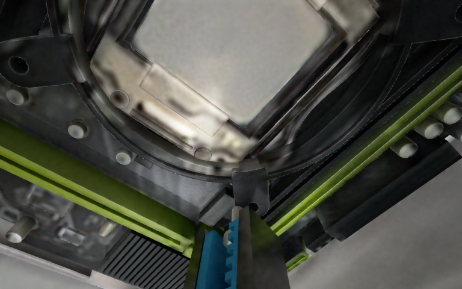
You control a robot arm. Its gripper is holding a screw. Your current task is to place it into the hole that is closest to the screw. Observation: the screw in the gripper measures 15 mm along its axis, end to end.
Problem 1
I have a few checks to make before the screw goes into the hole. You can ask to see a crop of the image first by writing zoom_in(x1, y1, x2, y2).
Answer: zoom_in(200, 160, 300, 260)
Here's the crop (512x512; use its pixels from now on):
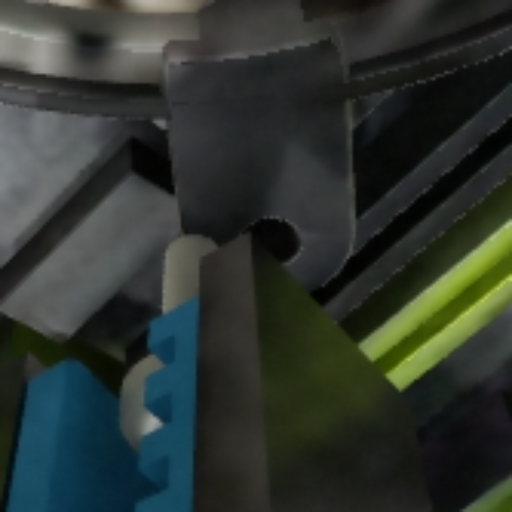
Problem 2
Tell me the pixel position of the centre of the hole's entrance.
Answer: [269, 243]
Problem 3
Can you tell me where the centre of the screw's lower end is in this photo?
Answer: [193, 252]
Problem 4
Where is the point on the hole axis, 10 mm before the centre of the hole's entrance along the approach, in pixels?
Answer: [287, 356]
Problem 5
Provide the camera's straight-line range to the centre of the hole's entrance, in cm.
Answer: 9.4 cm
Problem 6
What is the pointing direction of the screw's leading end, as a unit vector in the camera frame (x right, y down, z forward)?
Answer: [0.04, -0.49, 0.87]
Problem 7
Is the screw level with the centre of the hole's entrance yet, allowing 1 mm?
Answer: yes
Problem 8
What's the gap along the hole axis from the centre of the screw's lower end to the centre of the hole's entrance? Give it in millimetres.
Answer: 0 mm
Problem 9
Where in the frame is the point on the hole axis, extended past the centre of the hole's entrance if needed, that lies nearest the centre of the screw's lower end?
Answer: [270, 248]
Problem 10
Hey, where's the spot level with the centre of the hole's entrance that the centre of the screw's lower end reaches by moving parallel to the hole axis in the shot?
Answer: [193, 247]
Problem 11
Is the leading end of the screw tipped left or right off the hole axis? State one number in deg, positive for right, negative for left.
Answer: +5
